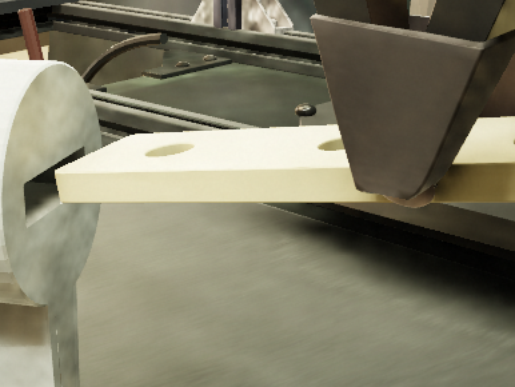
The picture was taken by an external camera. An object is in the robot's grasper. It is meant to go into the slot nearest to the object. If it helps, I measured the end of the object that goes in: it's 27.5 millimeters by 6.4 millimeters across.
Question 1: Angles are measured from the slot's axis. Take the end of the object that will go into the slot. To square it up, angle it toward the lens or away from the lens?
Toward the lens
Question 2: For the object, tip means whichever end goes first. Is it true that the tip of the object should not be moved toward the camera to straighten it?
No
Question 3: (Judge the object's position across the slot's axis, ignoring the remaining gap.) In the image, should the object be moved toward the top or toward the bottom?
Bottom
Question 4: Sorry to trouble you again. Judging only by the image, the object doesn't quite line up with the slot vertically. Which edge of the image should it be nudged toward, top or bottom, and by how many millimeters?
Bottom, 4.0 mm
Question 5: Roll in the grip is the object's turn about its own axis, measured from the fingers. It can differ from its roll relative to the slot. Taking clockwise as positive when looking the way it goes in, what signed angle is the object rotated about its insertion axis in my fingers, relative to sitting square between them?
-3°
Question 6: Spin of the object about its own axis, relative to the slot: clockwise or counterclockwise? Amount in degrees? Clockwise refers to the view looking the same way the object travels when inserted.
counterclockwise, 2°
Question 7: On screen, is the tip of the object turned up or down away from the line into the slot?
down
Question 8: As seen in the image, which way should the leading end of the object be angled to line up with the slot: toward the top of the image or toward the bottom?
top
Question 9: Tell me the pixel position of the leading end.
[93, 167]
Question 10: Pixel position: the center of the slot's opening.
[56, 185]
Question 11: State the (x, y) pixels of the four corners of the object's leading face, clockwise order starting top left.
[50, 172], [127, 134], [132, 163], [56, 203]
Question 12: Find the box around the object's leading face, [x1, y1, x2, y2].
[50, 134, 132, 203]
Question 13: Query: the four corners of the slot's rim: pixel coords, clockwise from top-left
[23, 184], [84, 145], [86, 185], [26, 228]
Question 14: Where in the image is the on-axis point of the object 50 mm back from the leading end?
[314, 162]
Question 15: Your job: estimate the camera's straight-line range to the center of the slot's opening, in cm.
25.5 cm
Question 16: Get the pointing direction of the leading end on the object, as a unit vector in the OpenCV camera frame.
[-0.79, -0.01, 0.61]
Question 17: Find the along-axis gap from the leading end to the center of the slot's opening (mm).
8.0 mm
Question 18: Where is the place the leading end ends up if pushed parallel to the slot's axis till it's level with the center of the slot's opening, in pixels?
[57, 165]
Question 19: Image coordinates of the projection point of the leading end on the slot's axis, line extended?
[92, 187]
